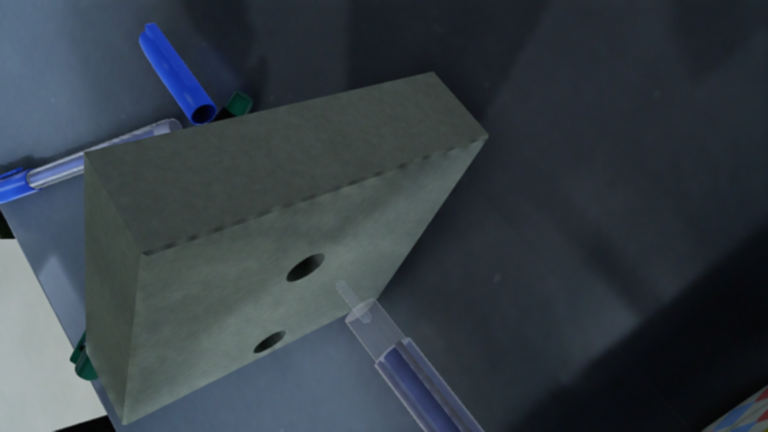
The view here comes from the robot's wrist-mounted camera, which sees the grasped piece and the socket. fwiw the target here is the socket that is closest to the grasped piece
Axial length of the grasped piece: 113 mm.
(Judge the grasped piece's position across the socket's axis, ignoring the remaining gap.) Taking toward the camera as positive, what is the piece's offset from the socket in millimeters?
11 mm

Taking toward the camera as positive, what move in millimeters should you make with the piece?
-11 mm

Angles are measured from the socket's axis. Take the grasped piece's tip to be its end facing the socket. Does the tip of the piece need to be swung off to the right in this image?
Yes.

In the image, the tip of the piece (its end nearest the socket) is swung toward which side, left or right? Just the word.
left

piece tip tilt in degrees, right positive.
-3

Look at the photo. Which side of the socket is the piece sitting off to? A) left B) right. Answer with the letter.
B
